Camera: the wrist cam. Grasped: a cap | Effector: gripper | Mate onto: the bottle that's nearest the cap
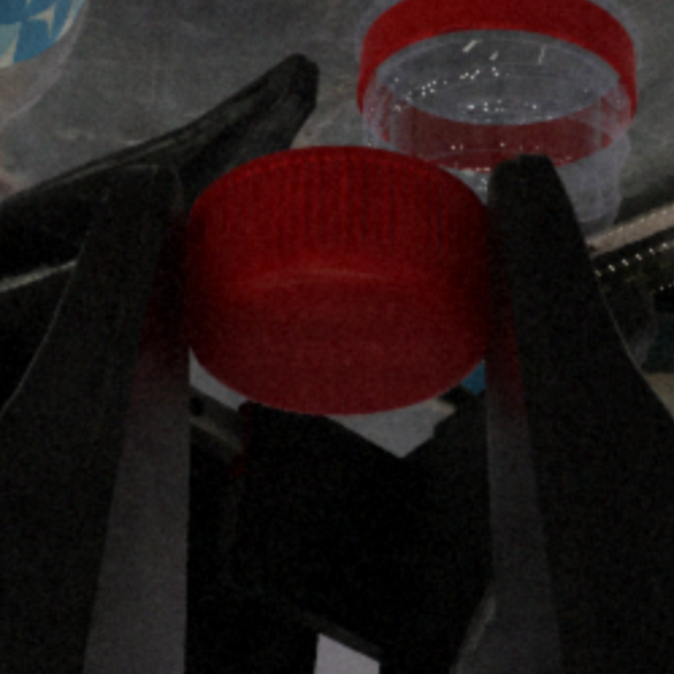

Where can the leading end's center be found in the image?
[340, 235]

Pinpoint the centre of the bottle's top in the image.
[493, 207]

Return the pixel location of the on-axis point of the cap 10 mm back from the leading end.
[339, 326]

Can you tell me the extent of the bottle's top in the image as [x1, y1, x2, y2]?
[371, 145, 616, 263]

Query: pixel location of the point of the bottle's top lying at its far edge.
[486, 264]

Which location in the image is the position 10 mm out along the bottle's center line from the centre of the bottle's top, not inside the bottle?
[490, 300]

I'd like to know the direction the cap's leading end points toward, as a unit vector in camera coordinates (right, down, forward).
[-0.01, -0.81, 0.58]

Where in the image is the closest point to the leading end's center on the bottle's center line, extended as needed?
[491, 259]

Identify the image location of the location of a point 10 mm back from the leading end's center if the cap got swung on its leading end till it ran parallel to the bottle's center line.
[332, 331]

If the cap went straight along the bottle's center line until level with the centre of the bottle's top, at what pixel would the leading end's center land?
[344, 183]

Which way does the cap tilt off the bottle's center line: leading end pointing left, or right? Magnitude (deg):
3 degrees left

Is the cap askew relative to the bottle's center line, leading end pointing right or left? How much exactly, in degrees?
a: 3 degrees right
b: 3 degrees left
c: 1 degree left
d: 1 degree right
b

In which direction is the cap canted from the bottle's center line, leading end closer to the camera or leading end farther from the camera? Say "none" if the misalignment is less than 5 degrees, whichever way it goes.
farther

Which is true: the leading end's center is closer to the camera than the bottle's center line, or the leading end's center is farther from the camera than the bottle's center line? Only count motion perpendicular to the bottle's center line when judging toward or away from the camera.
closer

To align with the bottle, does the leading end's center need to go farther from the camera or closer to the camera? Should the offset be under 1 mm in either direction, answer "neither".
farther

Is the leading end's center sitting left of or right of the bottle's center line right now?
left

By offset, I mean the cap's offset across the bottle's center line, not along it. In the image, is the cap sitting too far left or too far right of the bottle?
Left
